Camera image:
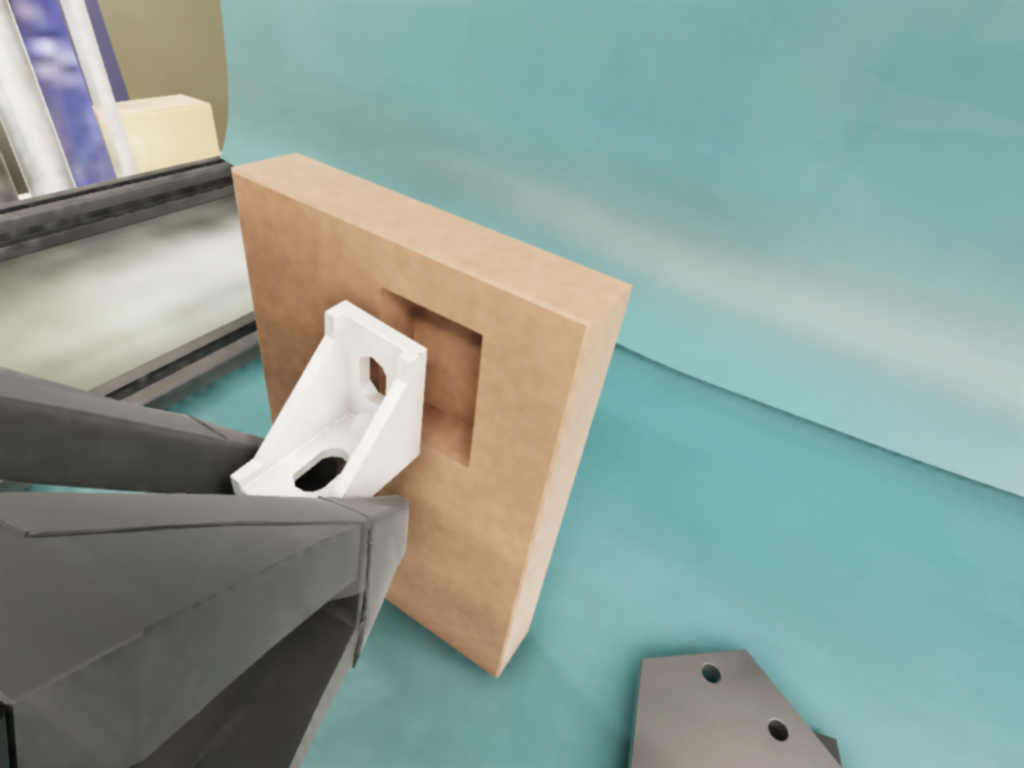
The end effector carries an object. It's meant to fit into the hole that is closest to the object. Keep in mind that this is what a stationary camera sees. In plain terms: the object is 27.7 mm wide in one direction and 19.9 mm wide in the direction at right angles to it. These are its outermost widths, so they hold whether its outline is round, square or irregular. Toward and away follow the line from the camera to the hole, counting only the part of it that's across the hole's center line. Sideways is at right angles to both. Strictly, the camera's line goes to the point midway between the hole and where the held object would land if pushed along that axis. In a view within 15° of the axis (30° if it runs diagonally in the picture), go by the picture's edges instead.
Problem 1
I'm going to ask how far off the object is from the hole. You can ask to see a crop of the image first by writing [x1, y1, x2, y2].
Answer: [260, 170, 660, 570]
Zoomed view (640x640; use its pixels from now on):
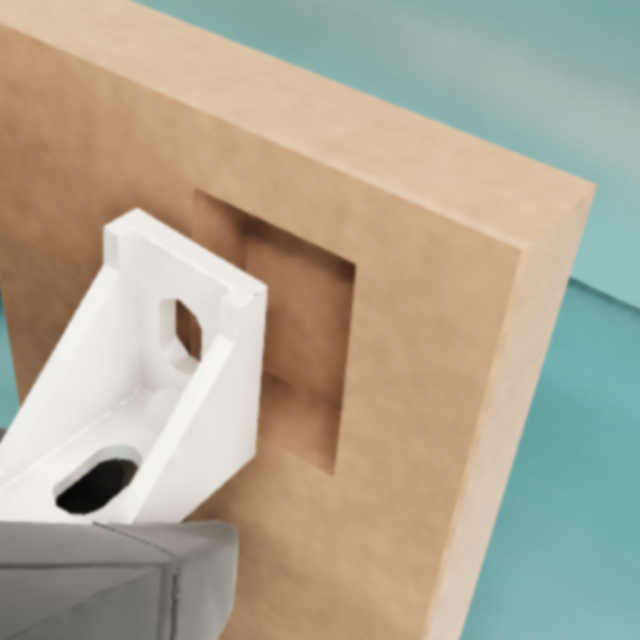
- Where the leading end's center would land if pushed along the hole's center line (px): x=214, y=325
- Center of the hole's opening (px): x=264, y=338
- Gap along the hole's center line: 3.1 mm
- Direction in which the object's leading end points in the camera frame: [0.53, -0.51, 0.68]
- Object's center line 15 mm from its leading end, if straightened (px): x=99, y=403
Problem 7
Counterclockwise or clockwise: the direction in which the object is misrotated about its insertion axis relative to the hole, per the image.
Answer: clockwise
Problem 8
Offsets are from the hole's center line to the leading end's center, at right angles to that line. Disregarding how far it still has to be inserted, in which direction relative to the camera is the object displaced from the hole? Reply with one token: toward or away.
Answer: away
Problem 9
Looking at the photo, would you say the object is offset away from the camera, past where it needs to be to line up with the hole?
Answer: Yes
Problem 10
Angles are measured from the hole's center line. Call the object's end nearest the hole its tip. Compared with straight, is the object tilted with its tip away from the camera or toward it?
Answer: It's tilted with its tip toward the camera.
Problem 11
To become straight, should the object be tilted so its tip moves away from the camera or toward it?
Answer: It should be tilted so its tip moves away from the camera.
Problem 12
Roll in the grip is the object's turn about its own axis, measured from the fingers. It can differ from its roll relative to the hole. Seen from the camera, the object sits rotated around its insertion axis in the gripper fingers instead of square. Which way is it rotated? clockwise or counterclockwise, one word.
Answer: clockwise
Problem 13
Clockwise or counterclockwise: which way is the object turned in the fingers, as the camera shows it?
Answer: clockwise
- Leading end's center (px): x=197, y=337
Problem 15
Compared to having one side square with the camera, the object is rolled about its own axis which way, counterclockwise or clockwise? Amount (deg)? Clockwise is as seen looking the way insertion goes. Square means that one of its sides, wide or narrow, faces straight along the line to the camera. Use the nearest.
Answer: Counterclockwise, 34°
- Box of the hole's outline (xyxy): [188, 184, 361, 477]
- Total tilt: 3°
